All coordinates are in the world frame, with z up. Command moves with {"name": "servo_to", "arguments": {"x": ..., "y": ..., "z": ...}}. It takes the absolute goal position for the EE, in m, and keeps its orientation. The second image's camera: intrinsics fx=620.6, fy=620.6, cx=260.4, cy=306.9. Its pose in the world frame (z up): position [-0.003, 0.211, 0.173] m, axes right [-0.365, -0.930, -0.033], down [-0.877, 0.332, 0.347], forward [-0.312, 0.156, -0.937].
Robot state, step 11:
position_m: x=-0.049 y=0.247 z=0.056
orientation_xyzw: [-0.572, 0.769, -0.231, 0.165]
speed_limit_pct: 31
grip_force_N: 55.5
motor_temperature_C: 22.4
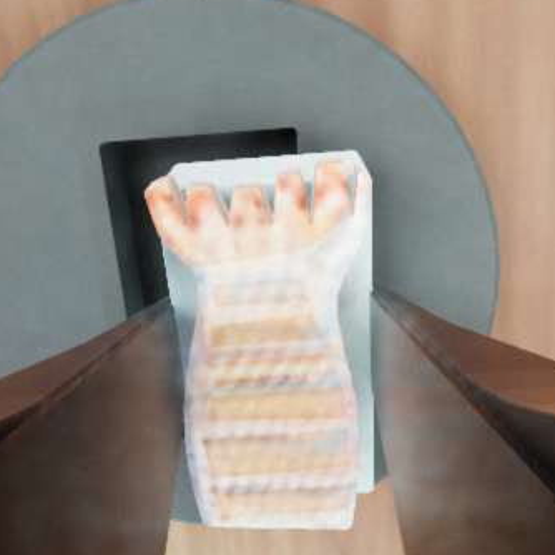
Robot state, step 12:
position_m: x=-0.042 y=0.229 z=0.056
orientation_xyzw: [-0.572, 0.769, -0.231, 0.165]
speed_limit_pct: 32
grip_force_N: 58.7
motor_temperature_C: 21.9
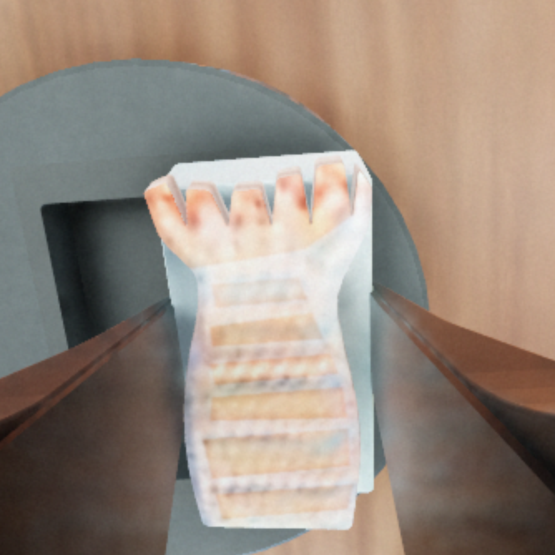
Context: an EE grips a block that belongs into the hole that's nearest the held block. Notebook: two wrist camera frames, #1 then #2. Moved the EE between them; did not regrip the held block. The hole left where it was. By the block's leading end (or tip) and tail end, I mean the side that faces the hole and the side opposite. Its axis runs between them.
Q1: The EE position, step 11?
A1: x=-0.049 y=0.247 z=0.056
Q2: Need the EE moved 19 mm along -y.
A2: {"name": "servo_to", "arguments": {"x": -0.042, "y": 0.210, "z": 0.056}}
